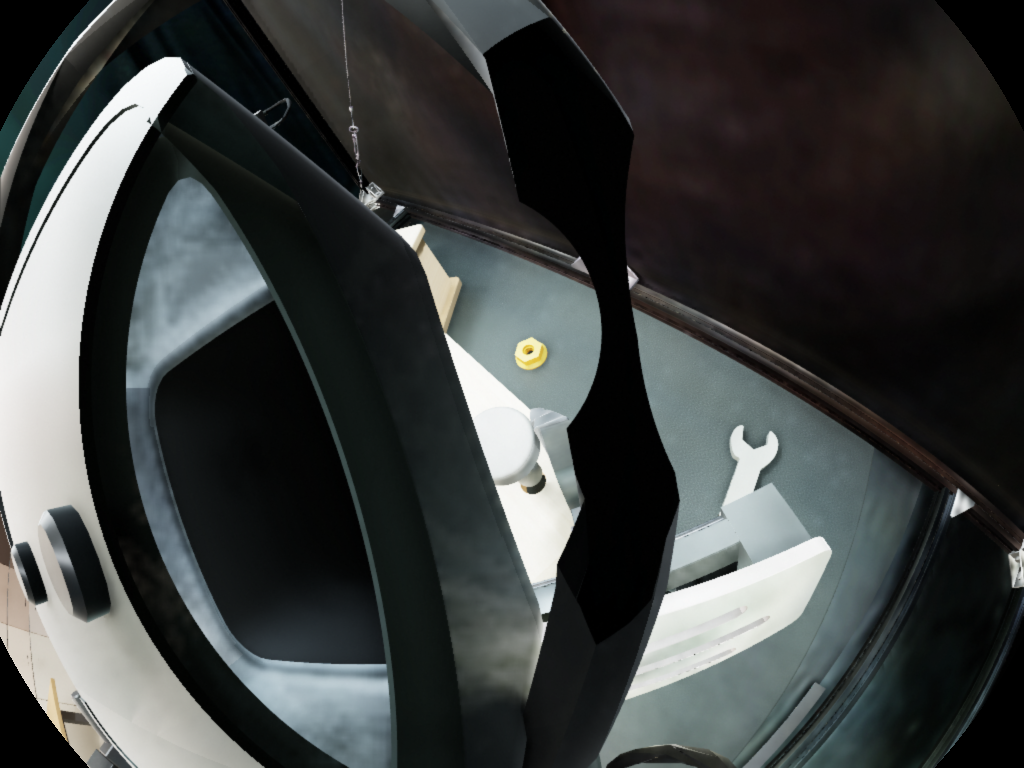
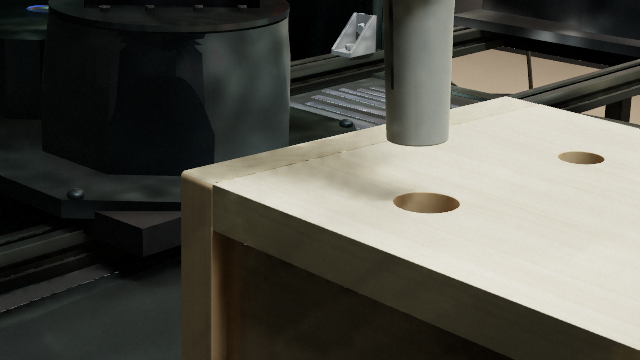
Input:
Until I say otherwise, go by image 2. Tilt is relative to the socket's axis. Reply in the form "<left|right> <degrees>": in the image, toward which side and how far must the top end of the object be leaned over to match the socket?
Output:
right 2

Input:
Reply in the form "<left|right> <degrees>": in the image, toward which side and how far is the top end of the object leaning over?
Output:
left 2

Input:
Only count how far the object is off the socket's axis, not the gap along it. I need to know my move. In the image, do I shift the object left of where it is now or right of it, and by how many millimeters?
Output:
Right of it, 2.7 mm
